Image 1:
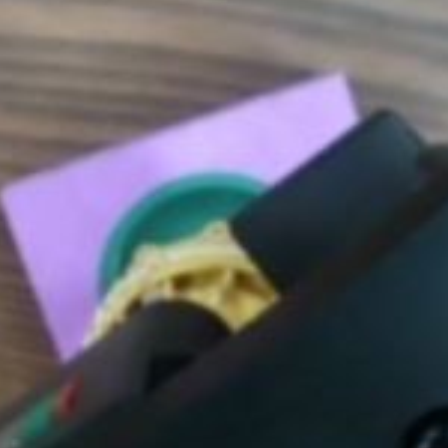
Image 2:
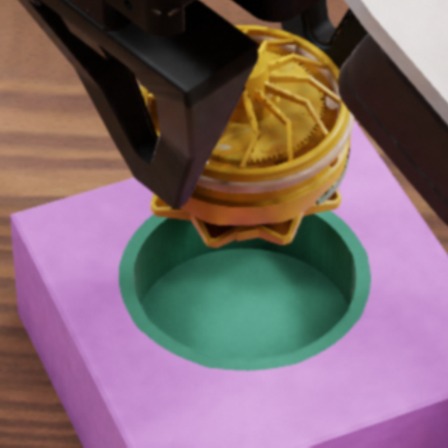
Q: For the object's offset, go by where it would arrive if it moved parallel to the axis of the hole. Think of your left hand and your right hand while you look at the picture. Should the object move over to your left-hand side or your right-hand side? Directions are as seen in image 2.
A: It should move over to the right-hand side.
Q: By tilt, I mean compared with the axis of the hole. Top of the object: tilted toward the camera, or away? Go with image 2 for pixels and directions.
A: Toward
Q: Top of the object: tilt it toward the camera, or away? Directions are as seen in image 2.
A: Away
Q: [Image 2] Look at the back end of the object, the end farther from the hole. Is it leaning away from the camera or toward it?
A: Toward it
